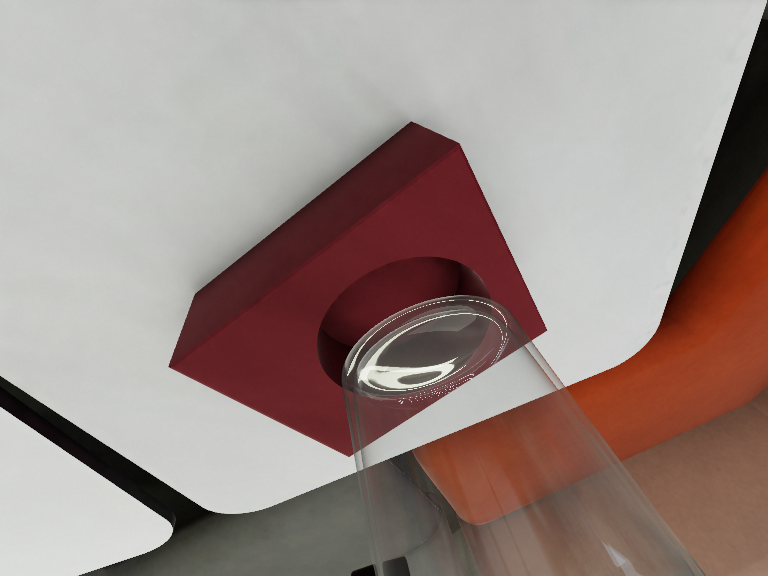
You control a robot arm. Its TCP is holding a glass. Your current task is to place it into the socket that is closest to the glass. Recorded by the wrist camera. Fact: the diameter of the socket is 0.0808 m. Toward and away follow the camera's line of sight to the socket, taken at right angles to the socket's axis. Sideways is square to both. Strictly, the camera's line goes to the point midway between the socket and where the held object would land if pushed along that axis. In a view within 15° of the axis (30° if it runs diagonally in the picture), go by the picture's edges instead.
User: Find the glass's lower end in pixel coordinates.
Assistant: [427, 353]
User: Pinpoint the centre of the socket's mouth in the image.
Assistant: [408, 336]
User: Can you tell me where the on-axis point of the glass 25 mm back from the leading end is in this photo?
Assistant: [449, 406]
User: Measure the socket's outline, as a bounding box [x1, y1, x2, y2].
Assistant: [316, 256, 491, 396]
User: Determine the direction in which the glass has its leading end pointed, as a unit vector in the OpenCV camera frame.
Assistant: [-0.26, -0.69, 0.68]
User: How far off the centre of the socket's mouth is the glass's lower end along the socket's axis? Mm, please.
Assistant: 7.9 mm
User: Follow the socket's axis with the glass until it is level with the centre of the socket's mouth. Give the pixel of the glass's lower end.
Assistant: [421, 341]
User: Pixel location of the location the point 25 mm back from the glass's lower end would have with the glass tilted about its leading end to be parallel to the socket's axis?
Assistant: [451, 400]
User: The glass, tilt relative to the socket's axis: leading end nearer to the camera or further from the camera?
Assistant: nearer
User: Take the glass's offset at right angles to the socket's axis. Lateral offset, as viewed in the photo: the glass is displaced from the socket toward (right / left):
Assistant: Right
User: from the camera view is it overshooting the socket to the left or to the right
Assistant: to the right
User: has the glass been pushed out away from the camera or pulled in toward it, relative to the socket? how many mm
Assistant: pushed out away from the camera, 6.4 mm
